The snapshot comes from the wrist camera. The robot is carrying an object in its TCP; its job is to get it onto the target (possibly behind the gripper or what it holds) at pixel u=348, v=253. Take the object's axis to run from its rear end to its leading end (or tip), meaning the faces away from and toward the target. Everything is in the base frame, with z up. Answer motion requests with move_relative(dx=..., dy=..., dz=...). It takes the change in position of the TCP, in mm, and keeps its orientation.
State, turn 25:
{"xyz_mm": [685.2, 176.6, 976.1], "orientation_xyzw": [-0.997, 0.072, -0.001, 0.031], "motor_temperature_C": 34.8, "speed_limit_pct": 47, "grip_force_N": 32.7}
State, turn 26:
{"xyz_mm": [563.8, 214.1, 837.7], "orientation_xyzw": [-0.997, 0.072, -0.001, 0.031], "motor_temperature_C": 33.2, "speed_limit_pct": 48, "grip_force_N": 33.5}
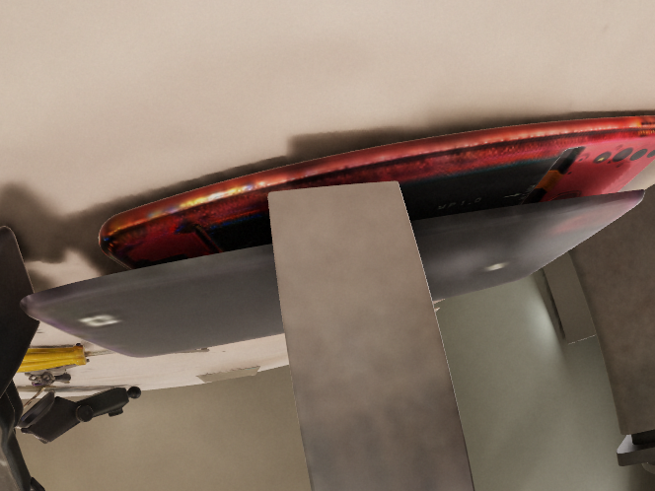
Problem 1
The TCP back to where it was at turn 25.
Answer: move_relative(dx=121.4, dy=-37.5, dz=138.4)
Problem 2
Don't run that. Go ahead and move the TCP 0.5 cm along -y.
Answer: move_relative(dx=0.0, dy=-5.0, dz=0.0)
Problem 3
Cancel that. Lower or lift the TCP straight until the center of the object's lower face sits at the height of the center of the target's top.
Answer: move_relative(dx=0.0, dy=0.0, dz=-9.6)
